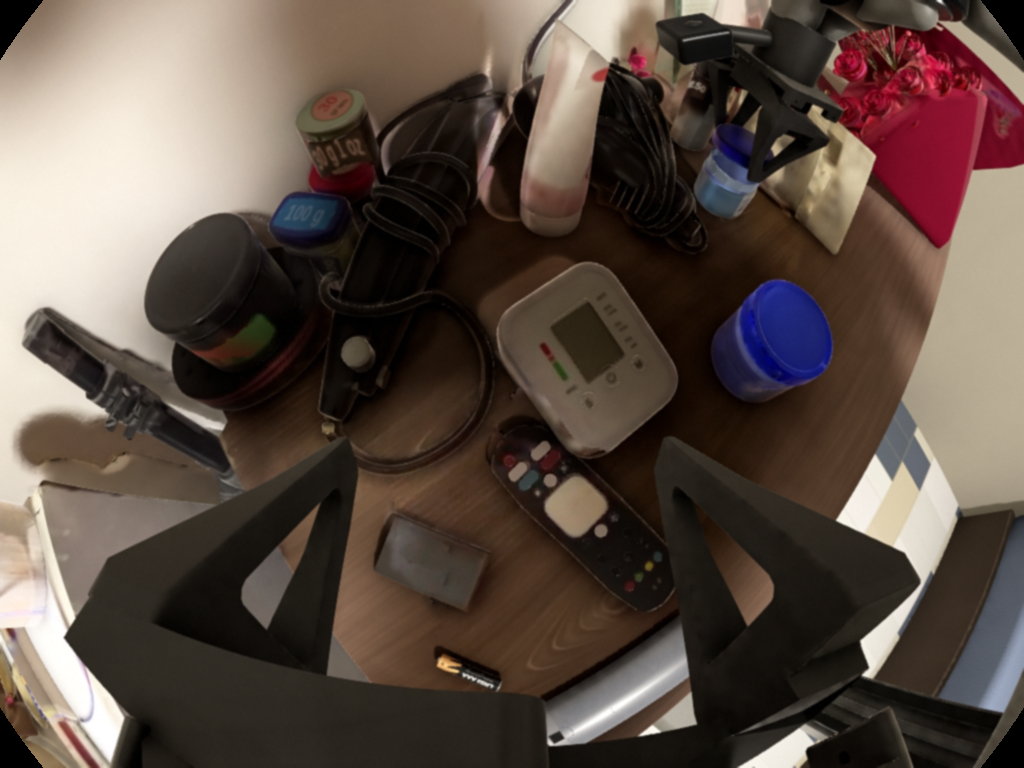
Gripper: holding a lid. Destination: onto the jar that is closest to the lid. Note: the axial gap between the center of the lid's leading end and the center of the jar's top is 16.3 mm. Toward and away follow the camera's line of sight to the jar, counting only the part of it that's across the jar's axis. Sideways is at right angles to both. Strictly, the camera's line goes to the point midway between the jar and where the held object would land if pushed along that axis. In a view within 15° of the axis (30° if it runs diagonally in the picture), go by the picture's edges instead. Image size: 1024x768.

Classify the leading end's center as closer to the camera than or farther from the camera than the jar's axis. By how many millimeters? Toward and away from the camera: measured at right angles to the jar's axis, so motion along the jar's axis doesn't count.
2.9 mm closer
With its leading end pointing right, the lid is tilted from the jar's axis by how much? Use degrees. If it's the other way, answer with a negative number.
+4
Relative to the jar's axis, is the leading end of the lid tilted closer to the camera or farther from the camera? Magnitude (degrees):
5° closer
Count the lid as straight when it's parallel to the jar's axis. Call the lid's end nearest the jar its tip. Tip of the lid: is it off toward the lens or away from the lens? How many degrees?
Toward the lens, 5°
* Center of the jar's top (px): (737, 164)
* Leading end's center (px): (741, 152)
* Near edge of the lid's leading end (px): (734, 164)
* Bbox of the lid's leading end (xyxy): [712, 134, 769, 173]
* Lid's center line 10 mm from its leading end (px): (745, 144)
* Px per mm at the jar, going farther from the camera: 0.5
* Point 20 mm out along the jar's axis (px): (745, 149)
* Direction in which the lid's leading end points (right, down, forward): [-0.01, 0.42, 0.91]
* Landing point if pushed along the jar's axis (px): (734, 164)
